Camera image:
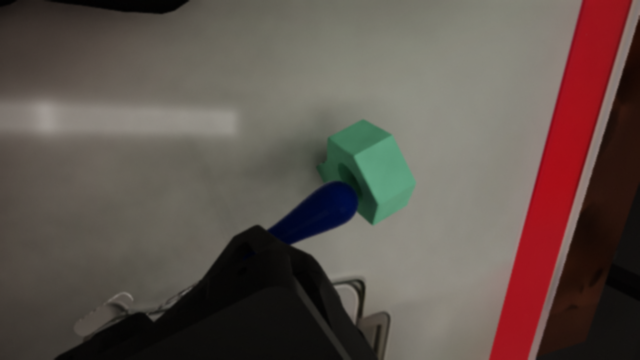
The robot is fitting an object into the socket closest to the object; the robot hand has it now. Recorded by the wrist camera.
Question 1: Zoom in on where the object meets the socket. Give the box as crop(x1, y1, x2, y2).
crop(170, 60, 420, 310)
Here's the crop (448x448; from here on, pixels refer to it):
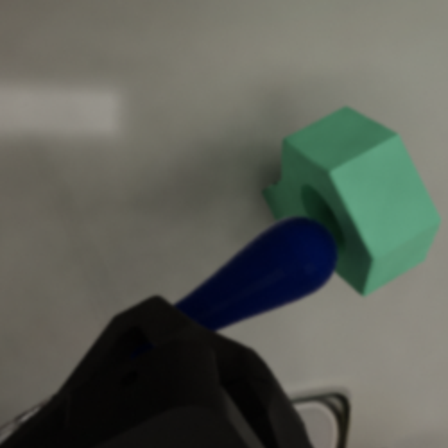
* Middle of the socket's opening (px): (322, 219)
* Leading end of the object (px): (332, 235)
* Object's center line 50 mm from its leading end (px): (170, 331)
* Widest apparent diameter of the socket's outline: 80 px
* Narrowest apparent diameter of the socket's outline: 24 px
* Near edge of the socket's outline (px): (333, 212)
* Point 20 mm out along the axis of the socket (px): (262, 253)
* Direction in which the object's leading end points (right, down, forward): [0.86, -0.51, 0.03]
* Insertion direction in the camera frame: [0.85, -0.47, 0.24]
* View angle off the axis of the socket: 72.3°
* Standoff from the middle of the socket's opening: 3.3 mm
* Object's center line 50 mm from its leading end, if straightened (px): (166, 330)
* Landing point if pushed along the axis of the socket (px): (342, 229)

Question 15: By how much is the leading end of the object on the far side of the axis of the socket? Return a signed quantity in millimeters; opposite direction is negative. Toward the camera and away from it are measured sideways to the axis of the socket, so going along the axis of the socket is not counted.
-11.0

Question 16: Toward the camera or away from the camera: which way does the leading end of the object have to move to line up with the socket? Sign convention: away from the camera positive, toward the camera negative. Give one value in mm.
11.0

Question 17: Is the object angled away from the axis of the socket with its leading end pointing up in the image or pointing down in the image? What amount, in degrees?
Up, 1.2°

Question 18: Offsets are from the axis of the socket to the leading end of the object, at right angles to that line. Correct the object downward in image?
No

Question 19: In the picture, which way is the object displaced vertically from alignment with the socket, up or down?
Down

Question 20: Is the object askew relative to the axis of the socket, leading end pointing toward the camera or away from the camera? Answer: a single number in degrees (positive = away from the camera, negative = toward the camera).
-12.8

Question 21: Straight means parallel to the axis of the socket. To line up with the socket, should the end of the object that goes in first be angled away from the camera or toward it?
away
